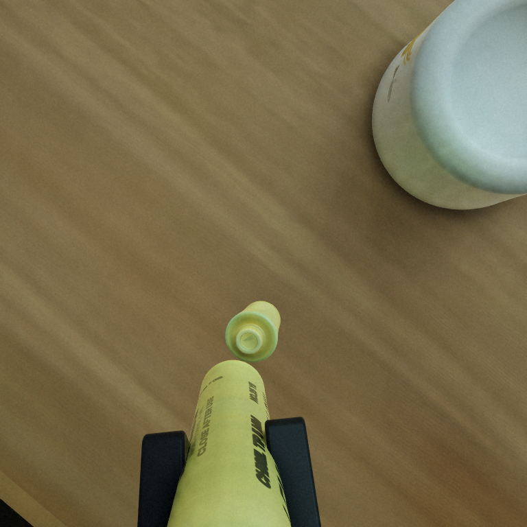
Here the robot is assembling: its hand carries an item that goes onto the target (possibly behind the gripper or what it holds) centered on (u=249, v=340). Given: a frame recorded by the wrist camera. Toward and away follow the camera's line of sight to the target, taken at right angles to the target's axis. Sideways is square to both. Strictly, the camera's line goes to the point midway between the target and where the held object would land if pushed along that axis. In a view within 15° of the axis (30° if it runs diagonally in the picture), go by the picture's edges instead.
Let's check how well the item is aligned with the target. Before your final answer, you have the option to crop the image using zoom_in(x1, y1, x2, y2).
zoom_in(160, 310, 300, 450)
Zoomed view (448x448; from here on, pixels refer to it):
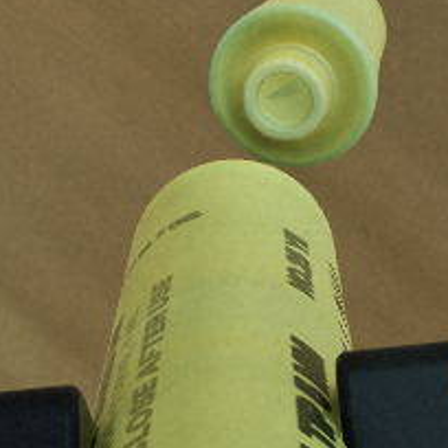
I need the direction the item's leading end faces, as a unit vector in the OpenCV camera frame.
[-0.05, 0.00, 1.00]
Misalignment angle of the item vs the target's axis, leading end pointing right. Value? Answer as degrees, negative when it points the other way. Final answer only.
-6.1
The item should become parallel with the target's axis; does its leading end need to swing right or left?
right
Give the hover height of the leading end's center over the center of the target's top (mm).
28.4 mm
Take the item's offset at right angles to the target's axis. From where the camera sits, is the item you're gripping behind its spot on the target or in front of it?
Behind
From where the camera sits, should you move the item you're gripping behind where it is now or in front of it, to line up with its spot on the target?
In front
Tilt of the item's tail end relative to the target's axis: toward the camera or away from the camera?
toward
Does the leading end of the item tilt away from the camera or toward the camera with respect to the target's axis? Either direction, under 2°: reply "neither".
away
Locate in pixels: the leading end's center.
(233, 257)
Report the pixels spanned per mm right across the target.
9.4
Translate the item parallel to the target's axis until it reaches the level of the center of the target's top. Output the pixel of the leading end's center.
(286, 154)
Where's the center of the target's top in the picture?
(285, 96)
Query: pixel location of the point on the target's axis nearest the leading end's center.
(231, 189)
